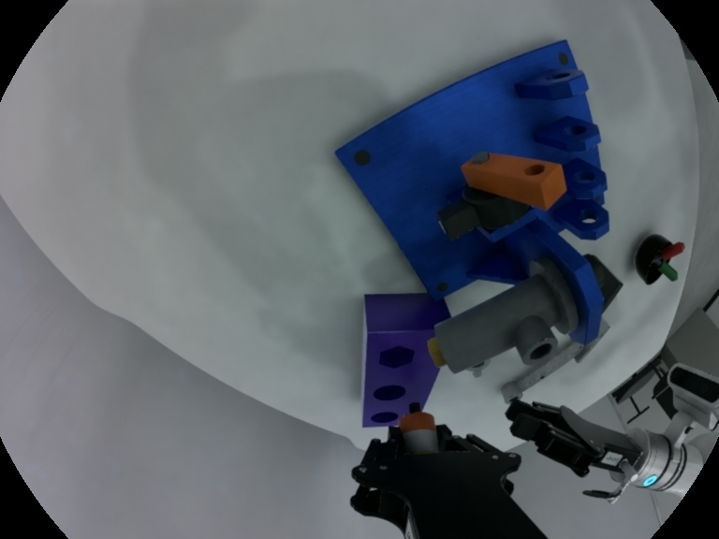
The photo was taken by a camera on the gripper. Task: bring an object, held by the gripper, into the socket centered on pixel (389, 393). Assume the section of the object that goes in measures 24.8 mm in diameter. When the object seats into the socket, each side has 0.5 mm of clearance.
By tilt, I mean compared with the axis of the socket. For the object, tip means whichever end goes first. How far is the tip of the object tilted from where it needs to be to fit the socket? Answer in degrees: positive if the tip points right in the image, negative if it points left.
+3°

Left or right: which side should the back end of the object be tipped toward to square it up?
Right
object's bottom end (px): (414, 404)
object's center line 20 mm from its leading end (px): (416, 427)
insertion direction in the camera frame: [-0.03, -0.57, 0.82]
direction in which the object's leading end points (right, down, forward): [0.03, -0.54, 0.84]
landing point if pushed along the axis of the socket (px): (412, 391)
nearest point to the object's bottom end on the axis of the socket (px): (391, 406)
